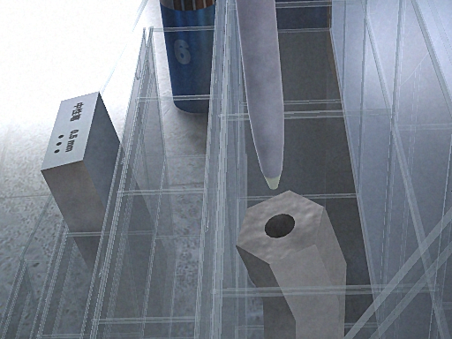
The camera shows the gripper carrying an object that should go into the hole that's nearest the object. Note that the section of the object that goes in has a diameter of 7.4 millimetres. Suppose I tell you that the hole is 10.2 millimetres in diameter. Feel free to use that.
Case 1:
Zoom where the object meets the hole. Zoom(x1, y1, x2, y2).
zoom(180, 90, 350, 260)
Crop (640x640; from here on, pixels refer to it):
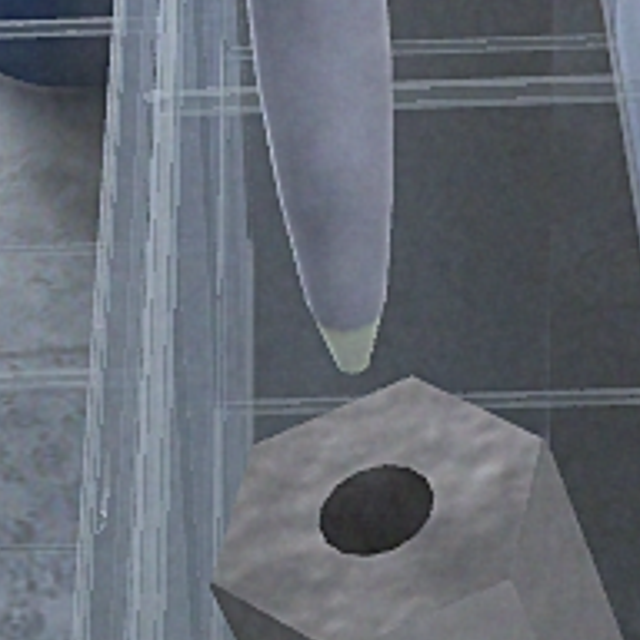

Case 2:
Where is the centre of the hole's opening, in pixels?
(376,510)

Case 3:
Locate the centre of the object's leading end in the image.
(352,363)

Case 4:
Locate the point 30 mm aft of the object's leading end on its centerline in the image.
(324,68)

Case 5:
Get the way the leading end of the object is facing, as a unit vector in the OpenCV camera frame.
[0.11, 0.78, 0.62]

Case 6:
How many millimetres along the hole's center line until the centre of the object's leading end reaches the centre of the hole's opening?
13.0 mm

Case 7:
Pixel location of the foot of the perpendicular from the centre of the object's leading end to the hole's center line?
(331,409)

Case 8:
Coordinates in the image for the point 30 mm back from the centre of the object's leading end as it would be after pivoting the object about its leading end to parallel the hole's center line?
(241,105)

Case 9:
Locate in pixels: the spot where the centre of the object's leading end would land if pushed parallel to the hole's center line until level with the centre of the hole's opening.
(396,463)

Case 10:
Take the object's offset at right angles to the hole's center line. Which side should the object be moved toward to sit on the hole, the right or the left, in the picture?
left

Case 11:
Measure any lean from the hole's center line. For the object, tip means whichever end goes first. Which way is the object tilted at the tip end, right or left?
Left

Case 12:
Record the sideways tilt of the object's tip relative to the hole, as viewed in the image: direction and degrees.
Left, 14°

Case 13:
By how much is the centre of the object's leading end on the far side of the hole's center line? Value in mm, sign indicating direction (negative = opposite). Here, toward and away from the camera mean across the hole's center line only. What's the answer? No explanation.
4.1

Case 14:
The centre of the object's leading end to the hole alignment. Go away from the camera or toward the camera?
Toward

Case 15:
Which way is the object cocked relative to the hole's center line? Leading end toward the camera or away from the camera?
Toward

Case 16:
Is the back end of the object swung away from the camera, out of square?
Yes

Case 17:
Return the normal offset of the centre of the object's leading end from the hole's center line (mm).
5.2 mm
